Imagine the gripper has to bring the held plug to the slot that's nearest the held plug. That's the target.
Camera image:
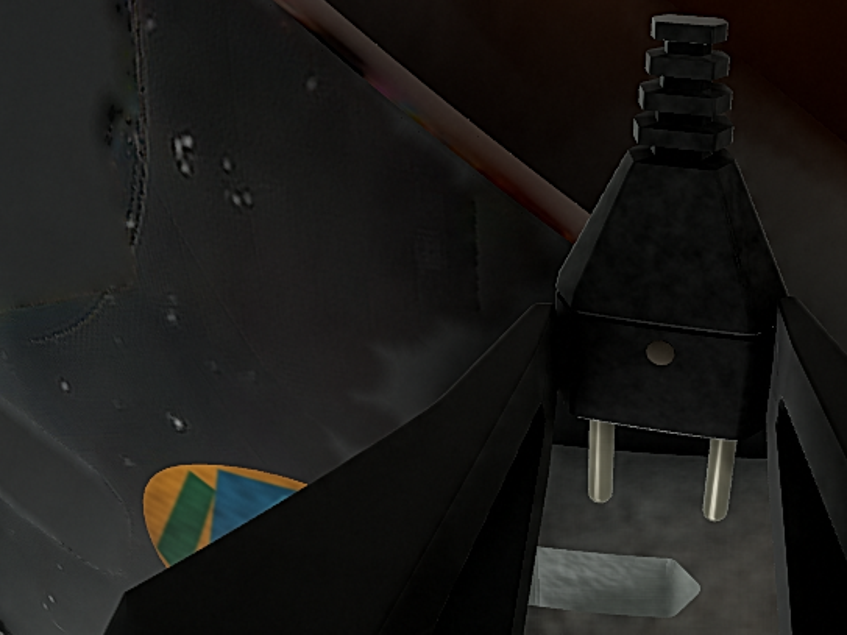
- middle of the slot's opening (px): (599, 582)
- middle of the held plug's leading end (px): (656, 509)
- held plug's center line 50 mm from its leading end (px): (676, 237)
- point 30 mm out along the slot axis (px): (605, 455)
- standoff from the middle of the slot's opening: 17 mm
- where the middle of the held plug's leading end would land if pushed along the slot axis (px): (649, 578)
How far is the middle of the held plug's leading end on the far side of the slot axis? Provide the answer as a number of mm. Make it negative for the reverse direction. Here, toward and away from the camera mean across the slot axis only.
2
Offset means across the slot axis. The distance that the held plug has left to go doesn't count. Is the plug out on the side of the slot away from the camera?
Yes
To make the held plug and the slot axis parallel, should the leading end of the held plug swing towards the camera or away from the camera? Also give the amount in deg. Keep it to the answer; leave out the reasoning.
0.0°
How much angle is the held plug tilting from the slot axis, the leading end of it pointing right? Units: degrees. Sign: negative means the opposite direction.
0.8
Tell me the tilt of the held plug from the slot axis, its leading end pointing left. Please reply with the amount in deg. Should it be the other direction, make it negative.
-0.8
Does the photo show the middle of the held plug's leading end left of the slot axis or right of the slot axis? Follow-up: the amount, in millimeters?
right, 9 mm
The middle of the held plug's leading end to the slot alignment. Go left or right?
left
